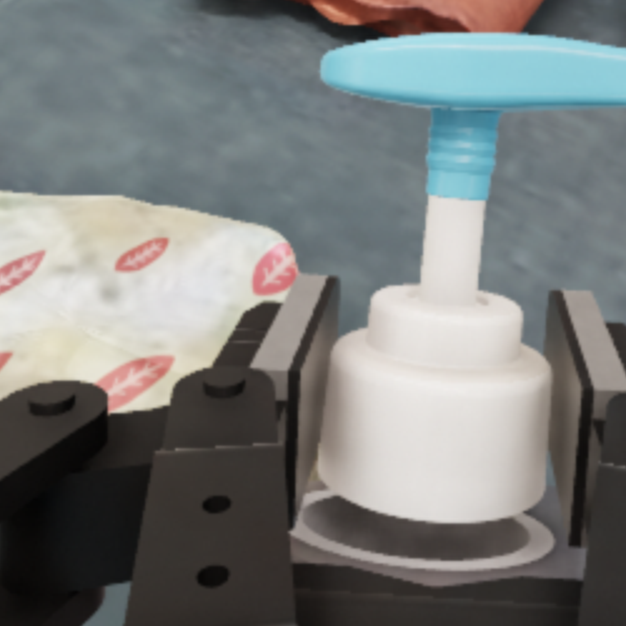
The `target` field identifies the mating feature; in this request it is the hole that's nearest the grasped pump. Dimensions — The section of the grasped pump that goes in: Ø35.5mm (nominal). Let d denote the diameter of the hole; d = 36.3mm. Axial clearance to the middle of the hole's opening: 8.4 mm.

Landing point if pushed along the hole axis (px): [425, 531]
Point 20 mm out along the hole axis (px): [428, 390]

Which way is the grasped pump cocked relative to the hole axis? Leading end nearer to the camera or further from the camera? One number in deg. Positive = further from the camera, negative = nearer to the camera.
9

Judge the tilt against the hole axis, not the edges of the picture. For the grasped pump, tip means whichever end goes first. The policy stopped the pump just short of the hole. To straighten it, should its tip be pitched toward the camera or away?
Its tip should be pitched toward the camera.
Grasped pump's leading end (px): [431, 472]
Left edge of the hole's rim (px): [302, 510]
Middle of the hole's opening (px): [415, 522]
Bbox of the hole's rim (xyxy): [300, 492, 530, 560]

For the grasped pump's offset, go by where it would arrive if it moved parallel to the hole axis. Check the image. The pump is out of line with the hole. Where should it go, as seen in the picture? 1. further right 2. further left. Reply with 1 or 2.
2

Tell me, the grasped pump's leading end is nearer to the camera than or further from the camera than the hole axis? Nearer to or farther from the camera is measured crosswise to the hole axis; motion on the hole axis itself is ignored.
Nearer
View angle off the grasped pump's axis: 70°
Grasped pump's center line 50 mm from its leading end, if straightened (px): [460, 155]
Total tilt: 9°
